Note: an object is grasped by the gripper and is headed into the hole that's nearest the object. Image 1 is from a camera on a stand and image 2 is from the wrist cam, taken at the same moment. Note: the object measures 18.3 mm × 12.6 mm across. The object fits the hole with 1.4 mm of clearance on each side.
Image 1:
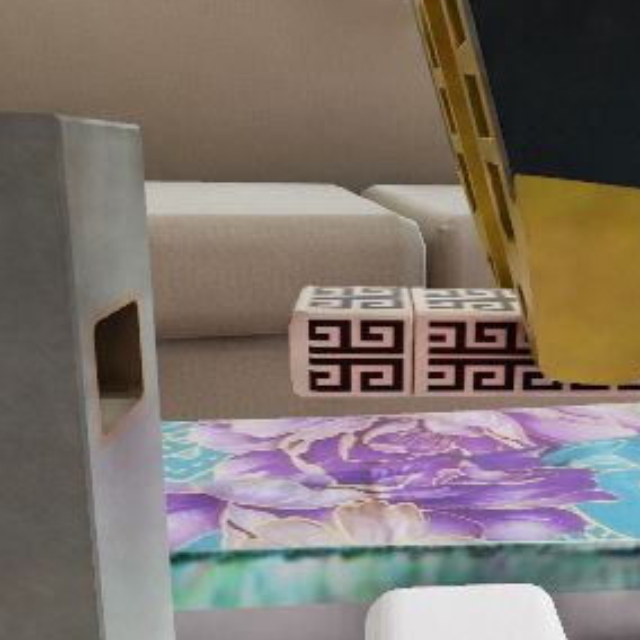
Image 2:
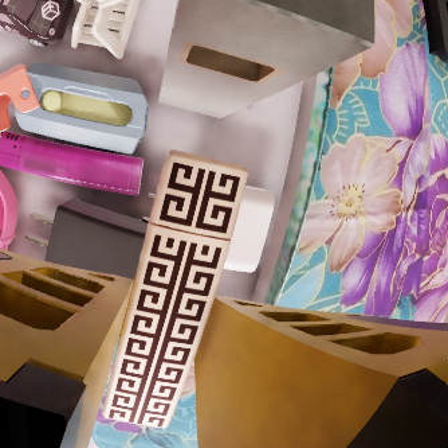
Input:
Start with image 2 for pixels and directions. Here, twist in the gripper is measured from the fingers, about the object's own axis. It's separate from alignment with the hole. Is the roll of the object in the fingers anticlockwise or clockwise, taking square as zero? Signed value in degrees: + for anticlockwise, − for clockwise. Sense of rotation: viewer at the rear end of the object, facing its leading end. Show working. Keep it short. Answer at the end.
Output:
Across its leading end, its midline runs from (169, 148) to (244, 165)
Square in the fingers, that would run from (169, 148) to (243, 165)
So it's rolled about 1° anticlockwise
Answer: +1
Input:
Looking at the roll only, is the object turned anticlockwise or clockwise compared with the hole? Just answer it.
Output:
Anticlockwise
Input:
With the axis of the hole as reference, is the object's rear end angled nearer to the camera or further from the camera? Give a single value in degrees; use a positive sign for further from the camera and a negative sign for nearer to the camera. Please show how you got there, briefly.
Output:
If it were straight, the object would be seen about 89° from end-on
It's seen about 90° from end-on
Its rear end leans 90 - 89 = 1° further from the camera, so its leading end points nearer to the camera
Answer: +1
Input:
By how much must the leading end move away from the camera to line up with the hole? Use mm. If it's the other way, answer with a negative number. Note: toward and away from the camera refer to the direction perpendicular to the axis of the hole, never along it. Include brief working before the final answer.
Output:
Image 2: leading end at (207, 157), hole at (228, 65)
Image 1: leading end at (295, 338), hole at (121, 363)
Let g be the gap along the axis, d the offset away from image 2's camera, and s the offset to the right in image 2
s ≈ 0.1 mm
In image 2 it looks 21.4 mm out along the axis: 0.95 g + 0.31 d = 21.4
In image 1 it looks -3.5 mm across the axis (down is positive): 0.91 d - 0.41 s = -3.5
Solving: g = 23.8 mm, d = -3.8 mm
Answer: +3.8
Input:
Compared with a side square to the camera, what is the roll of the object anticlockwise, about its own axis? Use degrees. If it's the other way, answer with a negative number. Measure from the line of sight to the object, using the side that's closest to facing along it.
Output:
-8
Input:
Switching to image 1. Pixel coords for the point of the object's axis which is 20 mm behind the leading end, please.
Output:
(434, 339)
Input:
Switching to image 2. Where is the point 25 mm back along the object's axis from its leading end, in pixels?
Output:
(181, 259)
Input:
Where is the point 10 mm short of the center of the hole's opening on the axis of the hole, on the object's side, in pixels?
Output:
(219, 103)
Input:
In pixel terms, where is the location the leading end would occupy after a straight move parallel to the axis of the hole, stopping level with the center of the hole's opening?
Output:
(229, 60)
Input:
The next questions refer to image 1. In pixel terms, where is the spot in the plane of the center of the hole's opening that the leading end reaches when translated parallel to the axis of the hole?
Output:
(117, 338)
